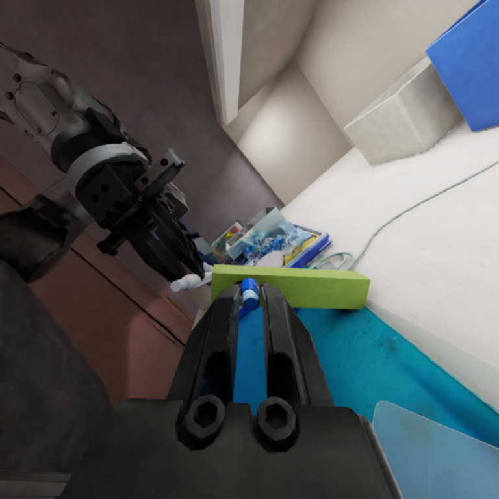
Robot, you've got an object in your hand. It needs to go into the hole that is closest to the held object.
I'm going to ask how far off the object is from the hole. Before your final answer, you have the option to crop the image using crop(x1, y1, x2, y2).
crop(210, 220, 310, 320)
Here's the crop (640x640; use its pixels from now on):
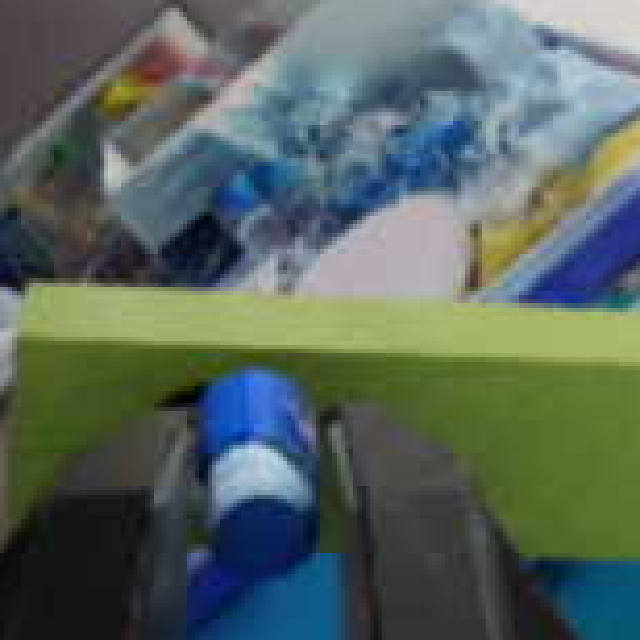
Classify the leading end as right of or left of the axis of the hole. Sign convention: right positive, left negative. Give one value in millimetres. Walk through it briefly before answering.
Leading end at [253, 421], hole at [207, 445]
Gap along the axis ≈ 5.4 mm
Pushed straight in, it lands at [248, 399]
Its miss has a component of 47.8 px right
Scale that way ≈ 10.46 px/mm
Offset = 47.8 / 10.46 = 4.6 mm
Final answer: 4.6
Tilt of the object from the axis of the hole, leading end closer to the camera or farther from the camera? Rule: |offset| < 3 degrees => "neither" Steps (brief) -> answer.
Leading end at [253, 421]
10 mm back along its center line: [257, 476]
If it were straight, that would be at [263, 467]
The difference has a component of 7.9 px farther from the camera
At about 11.0 px/mm, that's 7.9 / 11.0 = 0.7 mm
Its tail end leans asin(0.7 / 10) = 4° that way, so its leading end points closer to the camera
Final answer: Closer
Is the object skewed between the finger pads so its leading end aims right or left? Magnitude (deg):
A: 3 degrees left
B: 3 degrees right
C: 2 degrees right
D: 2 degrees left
A
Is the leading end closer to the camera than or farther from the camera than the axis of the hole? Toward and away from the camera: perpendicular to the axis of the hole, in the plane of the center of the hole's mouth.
Closer
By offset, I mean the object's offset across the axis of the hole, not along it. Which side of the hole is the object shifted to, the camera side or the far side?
The camera side, 3.8 mm.
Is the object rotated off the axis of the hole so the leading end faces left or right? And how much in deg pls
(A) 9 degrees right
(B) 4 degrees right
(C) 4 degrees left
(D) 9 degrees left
B
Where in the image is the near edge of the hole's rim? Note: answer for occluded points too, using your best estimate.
[196, 384]
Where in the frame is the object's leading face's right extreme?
[312, 412]
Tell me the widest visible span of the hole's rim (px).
132 px
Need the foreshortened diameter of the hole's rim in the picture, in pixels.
120 px
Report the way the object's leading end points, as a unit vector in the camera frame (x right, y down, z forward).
[-0.04, -0.29, 0.96]
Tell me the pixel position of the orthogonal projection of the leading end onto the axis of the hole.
[211, 469]
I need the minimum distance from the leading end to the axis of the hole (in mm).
6.0 mm
